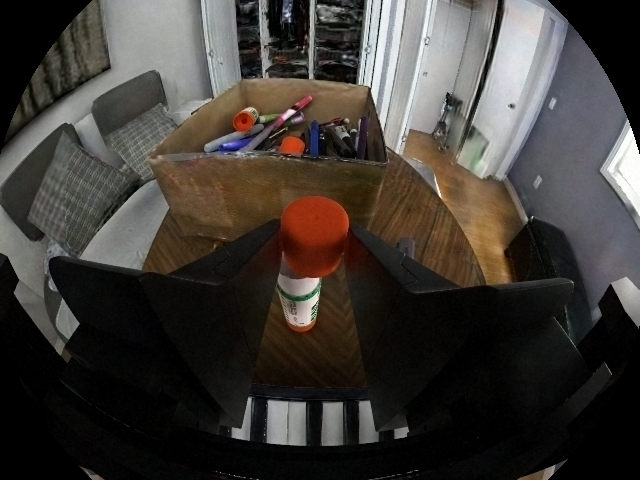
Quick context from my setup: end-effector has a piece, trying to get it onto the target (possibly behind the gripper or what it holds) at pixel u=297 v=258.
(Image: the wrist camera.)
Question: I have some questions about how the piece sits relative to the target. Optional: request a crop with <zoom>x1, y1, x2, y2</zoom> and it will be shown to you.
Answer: <zoom>270, 180, 390, 300</zoom>
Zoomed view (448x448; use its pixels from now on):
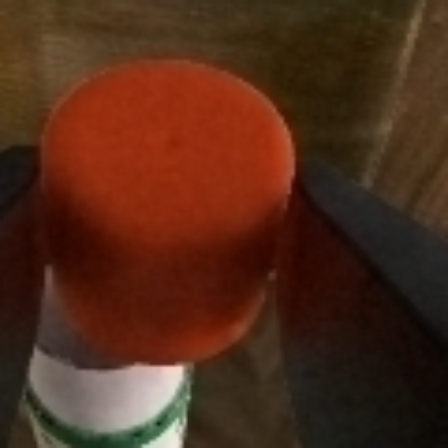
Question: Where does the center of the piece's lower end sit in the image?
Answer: (159, 271)
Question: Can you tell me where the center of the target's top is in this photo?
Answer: (101, 291)
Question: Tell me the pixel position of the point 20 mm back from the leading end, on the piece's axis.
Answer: (166, 161)
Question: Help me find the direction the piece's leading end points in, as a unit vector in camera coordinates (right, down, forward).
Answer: [-0.06, 0.60, 0.80]
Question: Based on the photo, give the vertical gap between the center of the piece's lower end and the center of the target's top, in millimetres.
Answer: 8 mm
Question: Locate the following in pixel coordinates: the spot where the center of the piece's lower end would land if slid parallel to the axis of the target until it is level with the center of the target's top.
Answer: (157, 305)
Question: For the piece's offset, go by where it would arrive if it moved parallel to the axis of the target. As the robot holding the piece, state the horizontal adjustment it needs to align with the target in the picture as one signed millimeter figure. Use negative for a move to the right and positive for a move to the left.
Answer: +7 mm
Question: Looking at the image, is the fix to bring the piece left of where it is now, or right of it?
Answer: The fix is to bring it left.
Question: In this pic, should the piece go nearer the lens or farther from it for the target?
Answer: Farther
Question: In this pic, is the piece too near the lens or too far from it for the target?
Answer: Too near
